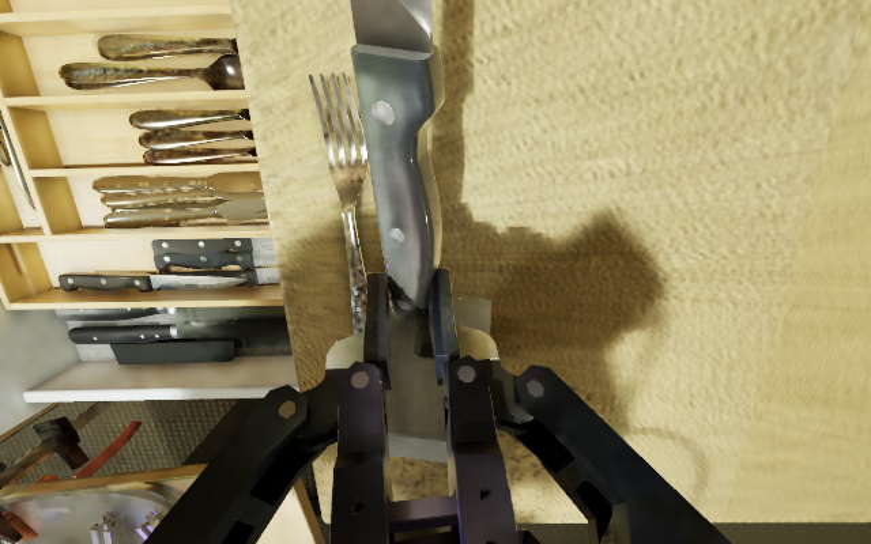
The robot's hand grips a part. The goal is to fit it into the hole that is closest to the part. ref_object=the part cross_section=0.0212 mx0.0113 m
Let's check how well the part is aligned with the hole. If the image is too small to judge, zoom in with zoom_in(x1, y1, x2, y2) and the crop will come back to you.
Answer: zoom_in(320, 190, 540, 410)
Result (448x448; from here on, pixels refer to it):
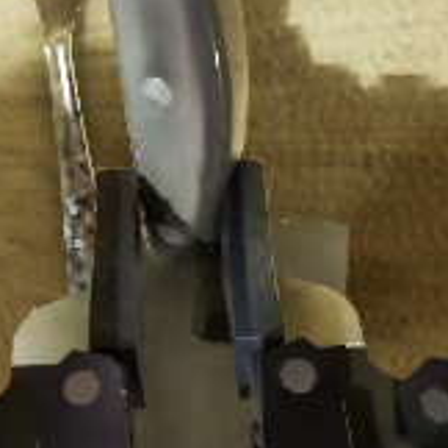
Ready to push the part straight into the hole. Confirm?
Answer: Not yet. Tilt the part's tail end 4° to the left, pivoting on its leading end. Turn it 12° anticlockwise, as seen from its tail end. Move the part 9 mm to the right and 11 mm nearer to the camera. Then guide it straight in.
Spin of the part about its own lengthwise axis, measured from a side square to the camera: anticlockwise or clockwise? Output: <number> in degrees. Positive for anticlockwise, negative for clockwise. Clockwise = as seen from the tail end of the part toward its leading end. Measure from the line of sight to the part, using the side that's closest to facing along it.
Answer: -25
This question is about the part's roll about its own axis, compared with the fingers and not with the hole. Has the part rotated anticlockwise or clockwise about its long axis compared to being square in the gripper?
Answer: clockwise
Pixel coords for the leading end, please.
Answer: (201, 262)
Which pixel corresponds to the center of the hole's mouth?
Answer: (252, 310)
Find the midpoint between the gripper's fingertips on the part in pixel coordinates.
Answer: (182, 196)
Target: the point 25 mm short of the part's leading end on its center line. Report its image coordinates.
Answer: (196, 191)
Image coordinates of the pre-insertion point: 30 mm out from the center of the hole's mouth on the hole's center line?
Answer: (242, 232)
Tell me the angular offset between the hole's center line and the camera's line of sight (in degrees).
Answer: 28
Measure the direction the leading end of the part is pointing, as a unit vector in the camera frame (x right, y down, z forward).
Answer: [0.00, 0.64, 0.77]
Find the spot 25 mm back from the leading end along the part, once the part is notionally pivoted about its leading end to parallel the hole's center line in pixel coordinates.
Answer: (186, 194)
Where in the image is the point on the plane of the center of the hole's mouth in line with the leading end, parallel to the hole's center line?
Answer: (203, 273)
